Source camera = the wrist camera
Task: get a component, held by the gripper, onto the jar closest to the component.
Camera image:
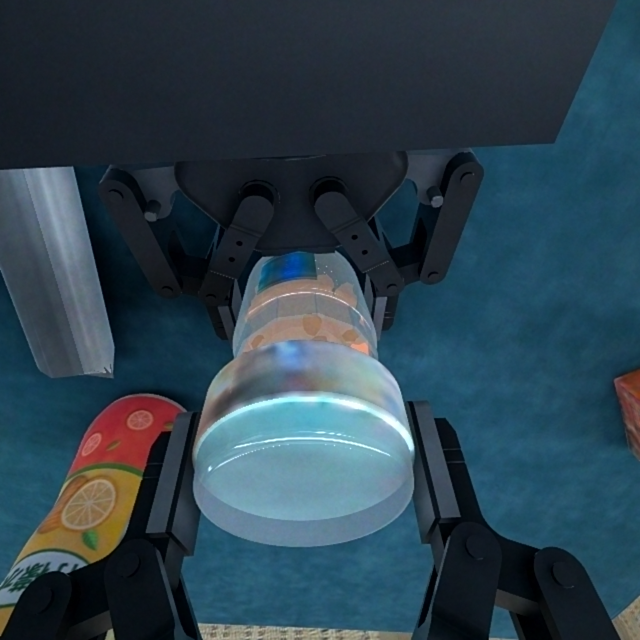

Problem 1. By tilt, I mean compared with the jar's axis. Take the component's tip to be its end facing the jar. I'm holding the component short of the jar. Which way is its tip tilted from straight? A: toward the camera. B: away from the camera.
A
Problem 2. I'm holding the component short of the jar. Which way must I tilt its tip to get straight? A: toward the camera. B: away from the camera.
B
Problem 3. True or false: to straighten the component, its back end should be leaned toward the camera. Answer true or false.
true
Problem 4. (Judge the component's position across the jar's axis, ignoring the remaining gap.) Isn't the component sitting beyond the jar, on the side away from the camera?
No
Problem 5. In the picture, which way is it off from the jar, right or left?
left
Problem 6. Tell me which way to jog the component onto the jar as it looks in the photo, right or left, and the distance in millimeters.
Right, 1 millimeter
